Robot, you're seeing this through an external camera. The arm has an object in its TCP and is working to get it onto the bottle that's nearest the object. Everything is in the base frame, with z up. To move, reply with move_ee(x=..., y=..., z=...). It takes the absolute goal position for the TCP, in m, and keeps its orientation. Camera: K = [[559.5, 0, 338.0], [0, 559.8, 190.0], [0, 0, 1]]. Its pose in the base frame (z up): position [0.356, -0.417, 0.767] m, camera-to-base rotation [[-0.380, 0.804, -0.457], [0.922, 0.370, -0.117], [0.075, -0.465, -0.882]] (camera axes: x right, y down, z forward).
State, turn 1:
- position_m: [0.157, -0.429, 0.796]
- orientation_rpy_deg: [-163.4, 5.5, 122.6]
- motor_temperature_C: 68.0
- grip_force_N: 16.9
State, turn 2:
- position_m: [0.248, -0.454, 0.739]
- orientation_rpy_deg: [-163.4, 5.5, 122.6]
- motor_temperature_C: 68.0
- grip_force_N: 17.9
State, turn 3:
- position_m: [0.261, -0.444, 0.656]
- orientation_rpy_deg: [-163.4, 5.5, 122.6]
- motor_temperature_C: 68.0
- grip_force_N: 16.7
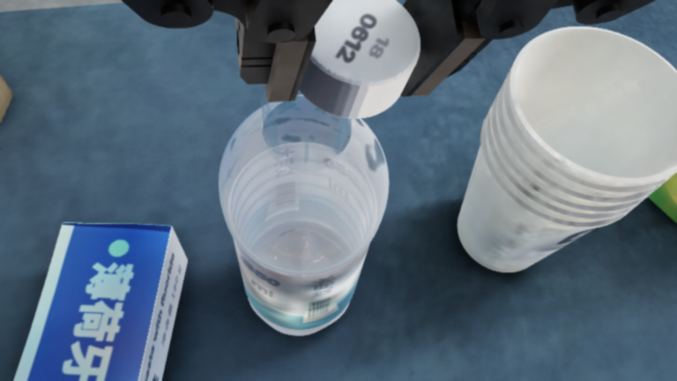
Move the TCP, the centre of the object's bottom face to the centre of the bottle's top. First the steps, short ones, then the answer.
Now at [0.261, -0.444, 0.656]
Move by [0.008, -0.007, -0.007]
x: 0.261 + 0.008 = 0.269
y: -0.444 - 0.007 = -0.451
z: 0.656 - 0.007 = 0.649
Answer: move_ee(x=0.269, y=-0.451, z=0.649)
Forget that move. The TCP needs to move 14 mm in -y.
move_ee(x=0.261, y=-0.458, z=0.656)
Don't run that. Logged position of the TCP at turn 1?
[0.157, -0.429, 0.796]
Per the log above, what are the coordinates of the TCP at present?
[0.261, -0.444, 0.656]
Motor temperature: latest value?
68.0 C
